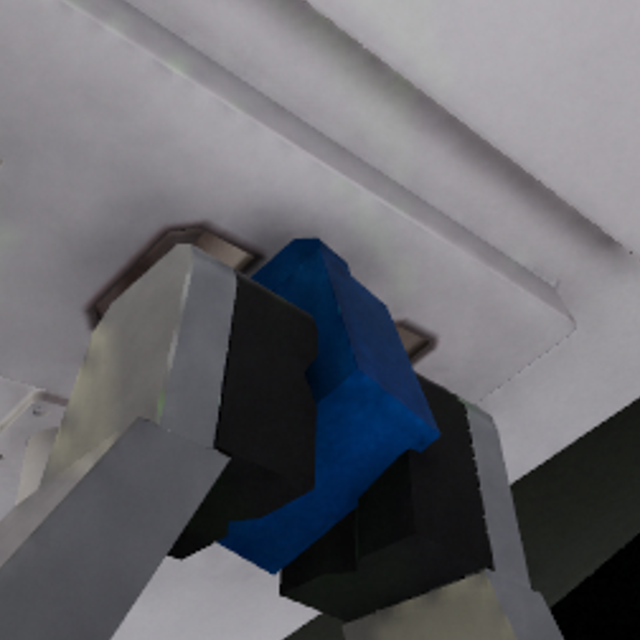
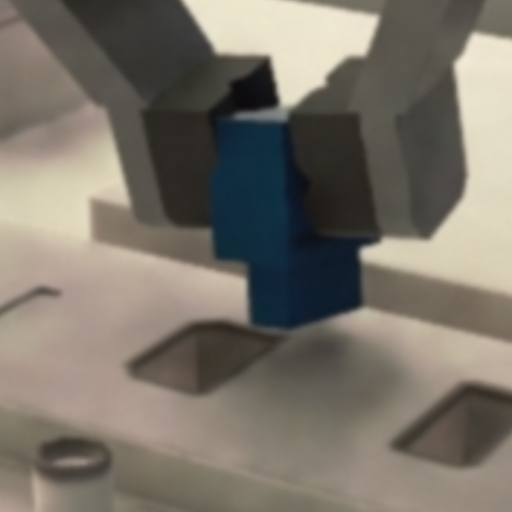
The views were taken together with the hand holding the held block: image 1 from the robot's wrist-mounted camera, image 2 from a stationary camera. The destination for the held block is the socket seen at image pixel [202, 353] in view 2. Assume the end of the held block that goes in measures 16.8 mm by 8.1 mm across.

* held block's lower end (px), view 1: (277, 289)
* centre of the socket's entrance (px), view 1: (168, 288)
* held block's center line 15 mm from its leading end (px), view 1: (296, 382)
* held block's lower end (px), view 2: (302, 316)
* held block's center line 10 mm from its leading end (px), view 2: (299, 239)
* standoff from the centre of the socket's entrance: 3.6 mm
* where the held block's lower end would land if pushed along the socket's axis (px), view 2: (301, 342)
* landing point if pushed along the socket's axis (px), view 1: (273, 266)
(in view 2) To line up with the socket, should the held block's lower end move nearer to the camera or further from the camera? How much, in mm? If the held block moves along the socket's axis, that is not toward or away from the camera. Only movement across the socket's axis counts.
4.1 mm nearer
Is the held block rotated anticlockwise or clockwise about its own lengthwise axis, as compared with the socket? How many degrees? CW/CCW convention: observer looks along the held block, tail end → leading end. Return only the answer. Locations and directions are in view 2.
7° clockwise
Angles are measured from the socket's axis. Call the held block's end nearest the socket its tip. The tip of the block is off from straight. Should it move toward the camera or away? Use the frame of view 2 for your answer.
away
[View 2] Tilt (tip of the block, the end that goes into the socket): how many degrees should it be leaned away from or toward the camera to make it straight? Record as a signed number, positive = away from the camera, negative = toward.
12°
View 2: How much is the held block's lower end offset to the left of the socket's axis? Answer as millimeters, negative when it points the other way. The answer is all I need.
-12.7
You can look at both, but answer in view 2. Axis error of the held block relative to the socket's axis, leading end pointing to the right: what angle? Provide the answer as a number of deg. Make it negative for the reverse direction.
4
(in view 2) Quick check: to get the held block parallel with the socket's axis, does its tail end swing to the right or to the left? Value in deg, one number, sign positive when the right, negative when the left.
4
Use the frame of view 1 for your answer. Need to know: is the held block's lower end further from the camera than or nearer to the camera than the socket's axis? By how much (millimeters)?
1.0 mm nearer
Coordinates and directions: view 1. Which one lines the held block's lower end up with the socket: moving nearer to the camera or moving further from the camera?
further
